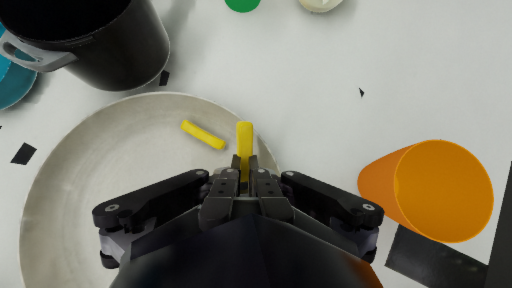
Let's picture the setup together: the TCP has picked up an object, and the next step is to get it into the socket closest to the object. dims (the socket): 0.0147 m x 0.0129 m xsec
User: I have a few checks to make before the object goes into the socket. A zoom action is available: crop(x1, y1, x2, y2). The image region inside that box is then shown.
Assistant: crop(190, 130, 290, 230)
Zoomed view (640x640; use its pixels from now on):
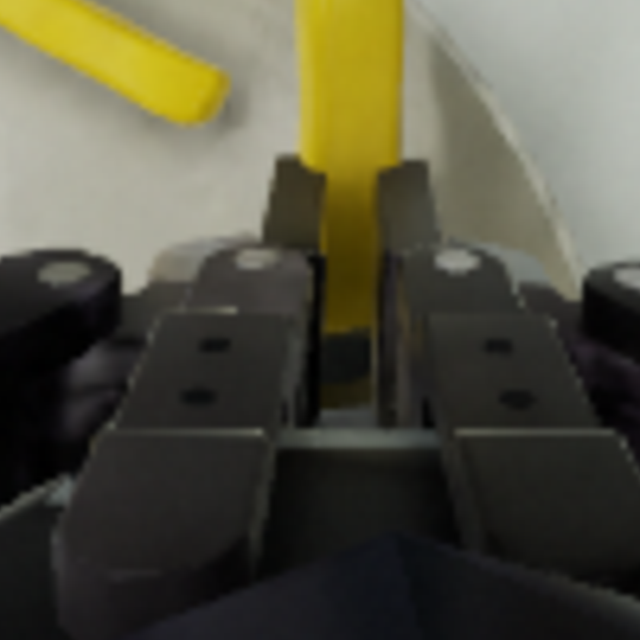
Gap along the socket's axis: 0.2 cm
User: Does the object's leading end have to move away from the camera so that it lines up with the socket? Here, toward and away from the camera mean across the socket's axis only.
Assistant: No
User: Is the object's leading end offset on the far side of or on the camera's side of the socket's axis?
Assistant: Far side
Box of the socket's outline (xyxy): [263, 335, 373, 387]
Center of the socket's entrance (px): (319, 360)
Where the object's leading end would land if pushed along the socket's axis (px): (341, 330)
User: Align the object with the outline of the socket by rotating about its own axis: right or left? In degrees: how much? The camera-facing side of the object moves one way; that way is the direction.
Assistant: Unclear from this view: somewhere between 43° left and 13° left. I'd look again from closer, or from another side.
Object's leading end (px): (340, 320)
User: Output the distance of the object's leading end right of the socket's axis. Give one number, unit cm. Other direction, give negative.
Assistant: 0.3
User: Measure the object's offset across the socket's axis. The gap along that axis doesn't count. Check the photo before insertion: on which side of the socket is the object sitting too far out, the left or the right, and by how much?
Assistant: The right, 3 mm
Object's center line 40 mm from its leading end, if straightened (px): (317, 50)
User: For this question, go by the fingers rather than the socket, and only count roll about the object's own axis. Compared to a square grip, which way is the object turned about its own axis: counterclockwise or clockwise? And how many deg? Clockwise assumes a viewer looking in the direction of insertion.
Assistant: Unclear from this view: probably between 8° counterclockwise and 38° counterclockwise. A closer look or another angle would help.
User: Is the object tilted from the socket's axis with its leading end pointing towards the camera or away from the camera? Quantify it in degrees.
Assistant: 0°
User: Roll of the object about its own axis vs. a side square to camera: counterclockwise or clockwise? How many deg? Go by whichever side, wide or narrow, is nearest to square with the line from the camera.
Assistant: Hard to tell from this view: somewhere between 3° counterclockwise and 33° counterclockwise. A closer look or another angle would help.
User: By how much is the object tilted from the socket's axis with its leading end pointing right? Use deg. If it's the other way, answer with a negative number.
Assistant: -6
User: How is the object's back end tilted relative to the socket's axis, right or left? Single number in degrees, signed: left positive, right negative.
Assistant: -6
